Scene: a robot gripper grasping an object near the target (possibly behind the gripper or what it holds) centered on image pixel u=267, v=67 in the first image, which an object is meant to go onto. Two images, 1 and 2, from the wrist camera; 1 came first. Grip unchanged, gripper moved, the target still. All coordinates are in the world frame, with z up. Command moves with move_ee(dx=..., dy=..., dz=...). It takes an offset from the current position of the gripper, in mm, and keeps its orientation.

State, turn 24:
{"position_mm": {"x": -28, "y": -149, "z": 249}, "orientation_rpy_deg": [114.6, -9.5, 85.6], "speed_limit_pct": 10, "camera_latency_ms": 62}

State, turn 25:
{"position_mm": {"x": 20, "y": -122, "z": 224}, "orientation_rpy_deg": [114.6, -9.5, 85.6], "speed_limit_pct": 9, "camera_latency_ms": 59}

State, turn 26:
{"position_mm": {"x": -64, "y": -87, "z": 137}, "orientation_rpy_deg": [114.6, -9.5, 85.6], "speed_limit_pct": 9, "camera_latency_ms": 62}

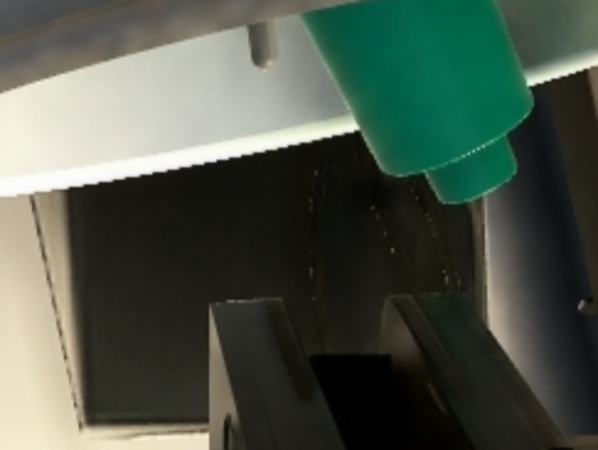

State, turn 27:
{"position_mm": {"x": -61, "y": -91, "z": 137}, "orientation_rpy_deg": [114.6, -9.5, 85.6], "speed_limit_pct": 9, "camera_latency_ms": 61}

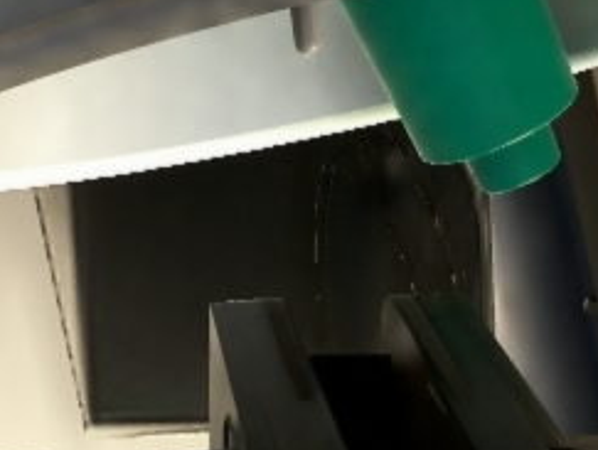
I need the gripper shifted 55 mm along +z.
move_ee(dx=0, dy=0, dz=55)
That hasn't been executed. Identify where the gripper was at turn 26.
{"x": -64, "y": -87, "z": 137}
